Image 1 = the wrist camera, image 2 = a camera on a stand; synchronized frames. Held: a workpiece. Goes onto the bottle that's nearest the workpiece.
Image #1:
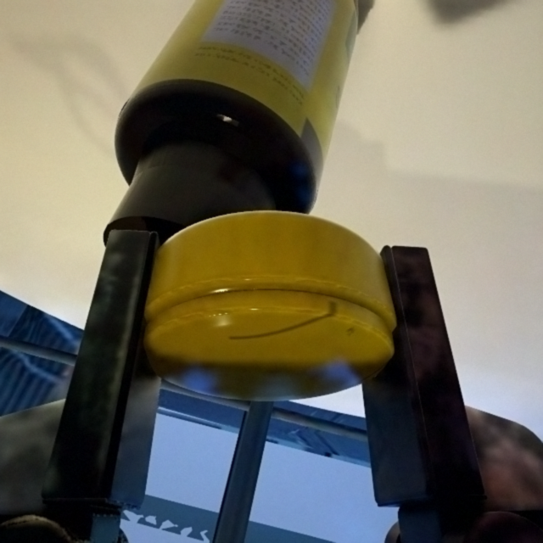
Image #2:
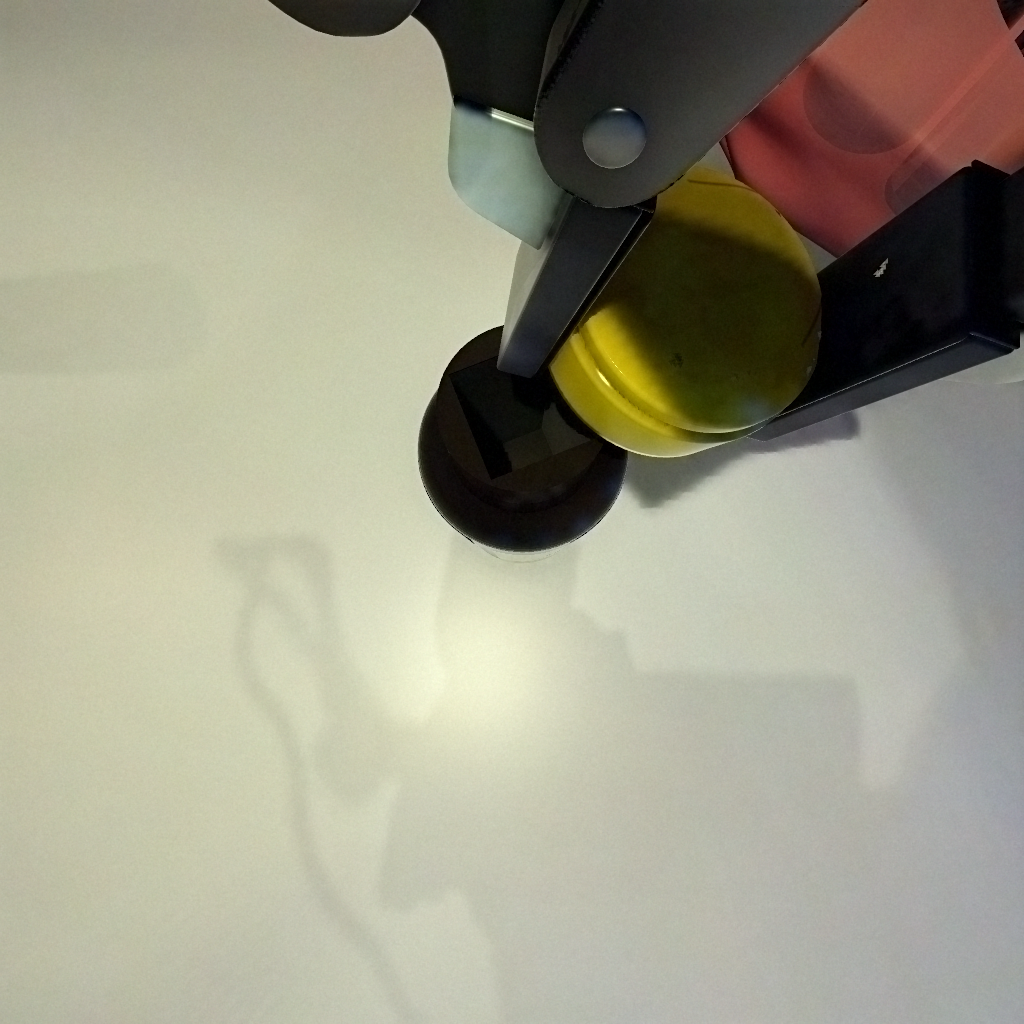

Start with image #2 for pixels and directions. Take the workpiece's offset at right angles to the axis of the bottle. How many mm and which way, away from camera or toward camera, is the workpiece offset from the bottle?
15.6 mm away from the camera.

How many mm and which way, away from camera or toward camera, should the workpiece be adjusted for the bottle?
15.6 mm toward the camera.

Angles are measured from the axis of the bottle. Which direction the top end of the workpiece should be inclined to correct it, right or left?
It should be inclined to the left.

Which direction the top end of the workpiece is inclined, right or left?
It is inclined to the right.

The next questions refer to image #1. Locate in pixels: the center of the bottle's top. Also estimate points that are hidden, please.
(176,266)

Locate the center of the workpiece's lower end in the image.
(267,285)

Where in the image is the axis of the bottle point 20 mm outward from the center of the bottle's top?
(139,355)

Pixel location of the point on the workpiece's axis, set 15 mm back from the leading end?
(267,368)

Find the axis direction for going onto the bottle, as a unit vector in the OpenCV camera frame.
[0.23, -0.83, 0.52]

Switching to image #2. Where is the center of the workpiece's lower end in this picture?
(654,341)

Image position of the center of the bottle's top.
(524,404)

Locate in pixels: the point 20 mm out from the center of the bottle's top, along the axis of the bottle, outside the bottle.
(527,350)

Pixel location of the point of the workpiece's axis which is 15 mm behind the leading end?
(712,289)

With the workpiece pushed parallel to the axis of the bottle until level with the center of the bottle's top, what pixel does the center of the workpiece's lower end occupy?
(645,357)

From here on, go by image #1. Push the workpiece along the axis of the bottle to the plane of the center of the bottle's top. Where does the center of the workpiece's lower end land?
(275,258)
